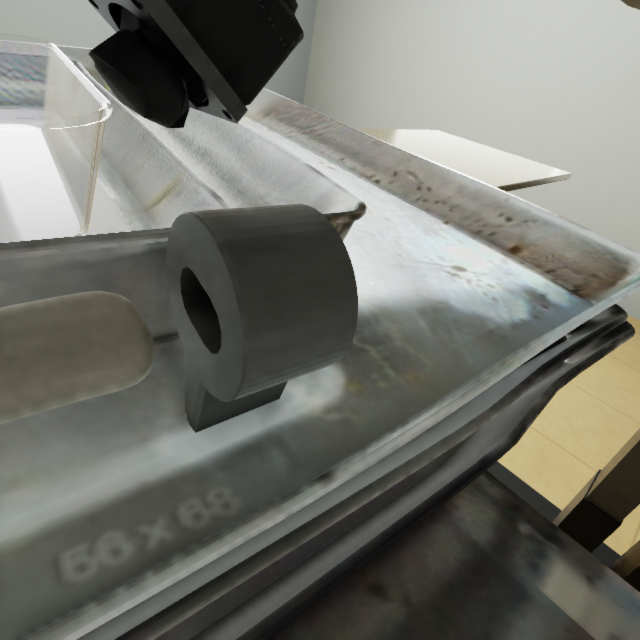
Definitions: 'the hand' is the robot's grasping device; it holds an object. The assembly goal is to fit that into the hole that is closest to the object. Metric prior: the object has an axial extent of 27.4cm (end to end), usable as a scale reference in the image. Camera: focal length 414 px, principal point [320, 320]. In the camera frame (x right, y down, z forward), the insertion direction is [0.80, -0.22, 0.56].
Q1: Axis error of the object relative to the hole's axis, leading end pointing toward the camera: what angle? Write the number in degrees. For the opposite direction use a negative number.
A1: -1
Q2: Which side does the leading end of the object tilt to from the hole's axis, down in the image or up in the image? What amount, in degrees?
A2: up, 2 degrees
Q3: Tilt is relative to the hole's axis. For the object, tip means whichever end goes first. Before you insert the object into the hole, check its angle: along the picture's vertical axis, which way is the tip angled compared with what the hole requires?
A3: Up
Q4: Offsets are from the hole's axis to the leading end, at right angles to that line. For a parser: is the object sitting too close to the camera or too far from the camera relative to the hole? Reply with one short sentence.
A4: It is too close to the camera.
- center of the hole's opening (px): [199, 310]
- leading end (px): [144, 330]
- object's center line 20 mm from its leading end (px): [47, 355]
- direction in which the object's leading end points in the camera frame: [0.78, -0.25, 0.58]
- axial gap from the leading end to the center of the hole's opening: 14.7 mm
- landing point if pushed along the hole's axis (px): [203, 317]
